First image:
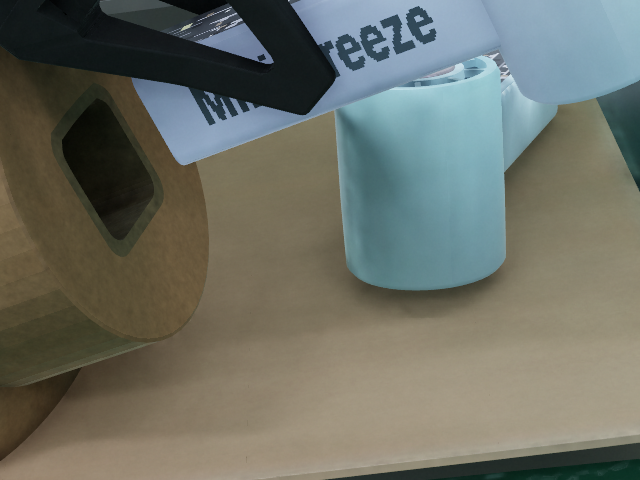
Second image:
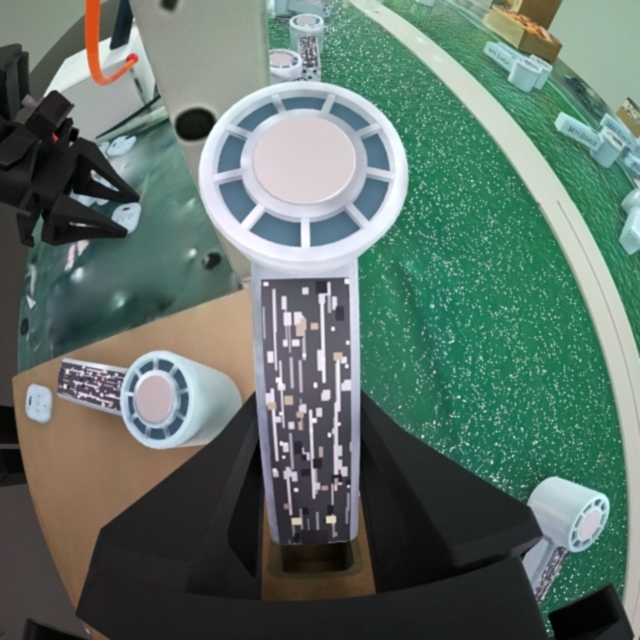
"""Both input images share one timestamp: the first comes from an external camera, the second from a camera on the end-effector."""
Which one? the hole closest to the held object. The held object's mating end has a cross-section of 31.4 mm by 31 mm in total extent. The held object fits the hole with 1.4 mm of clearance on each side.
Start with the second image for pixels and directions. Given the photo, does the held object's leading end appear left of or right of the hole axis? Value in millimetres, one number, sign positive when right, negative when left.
-0.2
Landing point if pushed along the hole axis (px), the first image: (88, 131)
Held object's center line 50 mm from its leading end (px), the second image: (307, 401)
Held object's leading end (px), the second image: (313, 519)
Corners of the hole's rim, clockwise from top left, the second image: (279, 525), (346, 523), (356, 570), (275, 572)
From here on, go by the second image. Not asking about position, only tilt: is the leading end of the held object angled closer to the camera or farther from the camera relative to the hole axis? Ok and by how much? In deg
Closer, 1°
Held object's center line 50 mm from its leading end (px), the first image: (331, 35)
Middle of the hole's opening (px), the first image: (109, 168)
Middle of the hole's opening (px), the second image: (314, 547)
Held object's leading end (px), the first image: (171, 97)
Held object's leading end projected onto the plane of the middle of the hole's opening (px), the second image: (314, 565)
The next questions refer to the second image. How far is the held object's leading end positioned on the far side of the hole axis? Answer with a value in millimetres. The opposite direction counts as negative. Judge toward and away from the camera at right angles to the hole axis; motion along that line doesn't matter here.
-12.1
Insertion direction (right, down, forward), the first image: [-0.85, 0.29, 0.43]
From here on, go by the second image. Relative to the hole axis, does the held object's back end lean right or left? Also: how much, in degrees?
Left, 1°
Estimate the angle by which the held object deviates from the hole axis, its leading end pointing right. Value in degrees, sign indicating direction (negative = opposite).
1
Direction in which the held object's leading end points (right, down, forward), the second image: [0.03, 1.00, 0.04]
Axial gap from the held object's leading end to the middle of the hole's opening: 28.4 mm
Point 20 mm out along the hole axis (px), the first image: (167, 145)
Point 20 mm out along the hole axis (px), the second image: (313, 516)
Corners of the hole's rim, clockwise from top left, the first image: (100, 91), (158, 189), (118, 247), (55, 145)
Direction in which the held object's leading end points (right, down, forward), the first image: [-0.86, 0.29, 0.41]
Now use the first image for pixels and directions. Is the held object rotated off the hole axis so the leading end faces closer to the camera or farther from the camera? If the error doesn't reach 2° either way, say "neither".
neither
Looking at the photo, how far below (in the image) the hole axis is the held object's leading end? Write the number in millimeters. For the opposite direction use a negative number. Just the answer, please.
-11.7
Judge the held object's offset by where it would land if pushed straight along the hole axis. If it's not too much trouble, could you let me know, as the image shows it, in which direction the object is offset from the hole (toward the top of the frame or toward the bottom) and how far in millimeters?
Toward the top of the frame, 11.7 mm
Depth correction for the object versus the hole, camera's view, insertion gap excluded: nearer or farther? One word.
farther
